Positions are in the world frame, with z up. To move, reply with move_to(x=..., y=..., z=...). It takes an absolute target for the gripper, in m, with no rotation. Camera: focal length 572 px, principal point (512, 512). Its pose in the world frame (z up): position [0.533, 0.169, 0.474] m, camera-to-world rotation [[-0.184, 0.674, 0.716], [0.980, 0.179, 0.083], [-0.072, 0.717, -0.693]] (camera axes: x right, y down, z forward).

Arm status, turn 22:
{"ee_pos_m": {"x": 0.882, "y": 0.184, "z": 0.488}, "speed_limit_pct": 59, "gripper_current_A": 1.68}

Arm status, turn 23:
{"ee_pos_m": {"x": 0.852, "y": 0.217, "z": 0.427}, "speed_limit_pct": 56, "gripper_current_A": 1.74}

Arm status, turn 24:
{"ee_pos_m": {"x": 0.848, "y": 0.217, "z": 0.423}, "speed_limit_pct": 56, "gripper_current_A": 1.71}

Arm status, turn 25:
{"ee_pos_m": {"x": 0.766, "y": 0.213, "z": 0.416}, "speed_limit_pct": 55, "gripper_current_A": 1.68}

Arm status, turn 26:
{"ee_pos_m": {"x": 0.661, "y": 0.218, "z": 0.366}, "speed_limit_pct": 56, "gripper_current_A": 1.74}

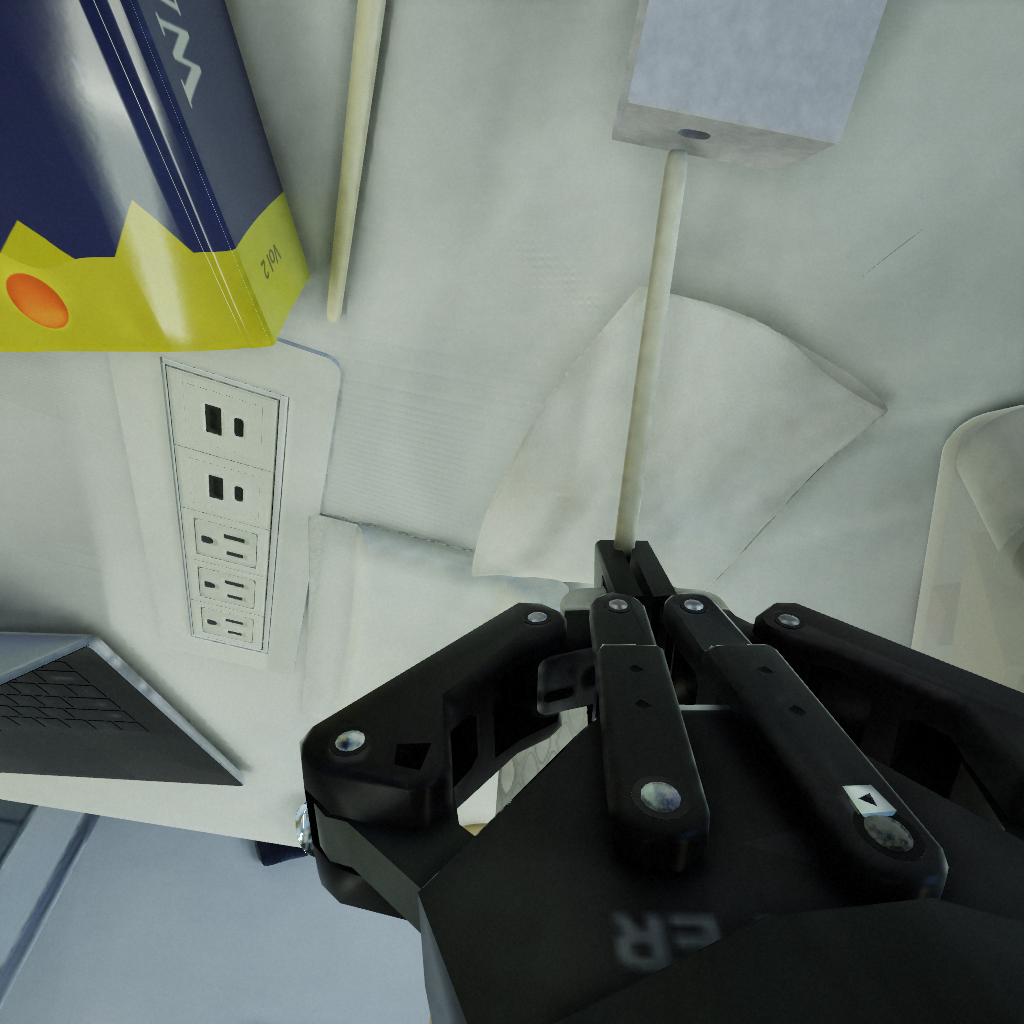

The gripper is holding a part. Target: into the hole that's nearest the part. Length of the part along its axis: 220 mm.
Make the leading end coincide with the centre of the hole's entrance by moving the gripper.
move_to(x=0.657, y=0.219, z=0.370)
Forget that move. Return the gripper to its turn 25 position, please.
move_to(x=0.766, y=0.213, z=0.416)
